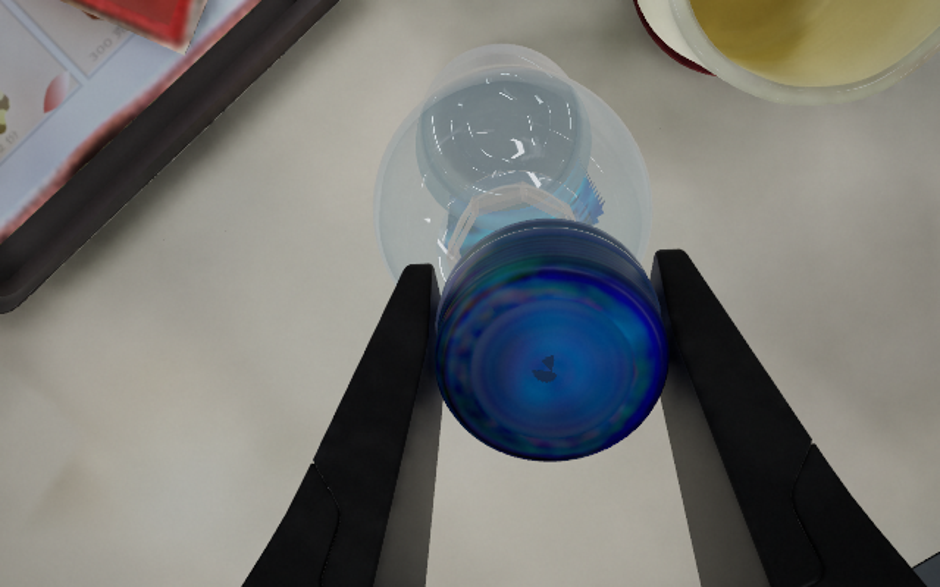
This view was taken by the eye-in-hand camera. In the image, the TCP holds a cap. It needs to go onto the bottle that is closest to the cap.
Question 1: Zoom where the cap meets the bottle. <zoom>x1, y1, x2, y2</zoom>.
<zoom>380, 170, 750, 540</zoom>
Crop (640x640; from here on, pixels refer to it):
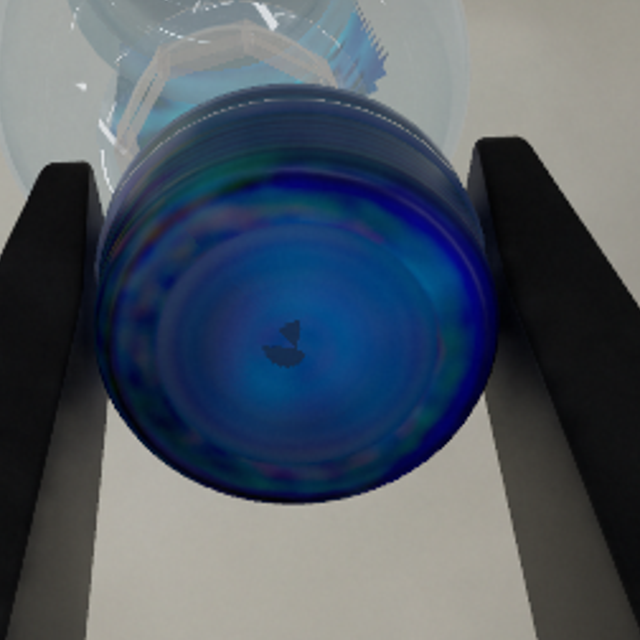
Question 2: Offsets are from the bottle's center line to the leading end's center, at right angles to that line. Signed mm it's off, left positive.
-3 mm
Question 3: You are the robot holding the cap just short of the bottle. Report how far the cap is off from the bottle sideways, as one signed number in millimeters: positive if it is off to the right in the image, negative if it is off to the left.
+3 mm
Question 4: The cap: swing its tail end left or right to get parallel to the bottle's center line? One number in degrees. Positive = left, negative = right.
-2
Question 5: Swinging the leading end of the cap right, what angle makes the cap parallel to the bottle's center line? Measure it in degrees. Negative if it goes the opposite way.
-2
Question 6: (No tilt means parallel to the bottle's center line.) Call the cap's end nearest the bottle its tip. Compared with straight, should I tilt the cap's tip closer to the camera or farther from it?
Farther from the camera.
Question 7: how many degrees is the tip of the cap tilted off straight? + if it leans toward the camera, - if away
+6°
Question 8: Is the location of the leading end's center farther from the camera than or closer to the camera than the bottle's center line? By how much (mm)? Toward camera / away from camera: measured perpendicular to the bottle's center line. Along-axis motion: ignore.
Closer, 2 mm
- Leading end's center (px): (286, 254)
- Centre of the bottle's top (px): (237, 163)
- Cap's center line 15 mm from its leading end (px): (295, 344)
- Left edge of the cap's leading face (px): (104, 279)
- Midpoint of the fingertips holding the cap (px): (258, 181)
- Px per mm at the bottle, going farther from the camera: 8.6
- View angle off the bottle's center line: 18°
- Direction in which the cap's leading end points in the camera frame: [0.04, -0.44, 0.90]
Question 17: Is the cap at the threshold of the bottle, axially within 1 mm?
No
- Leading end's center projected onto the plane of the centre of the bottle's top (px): (264, 140)
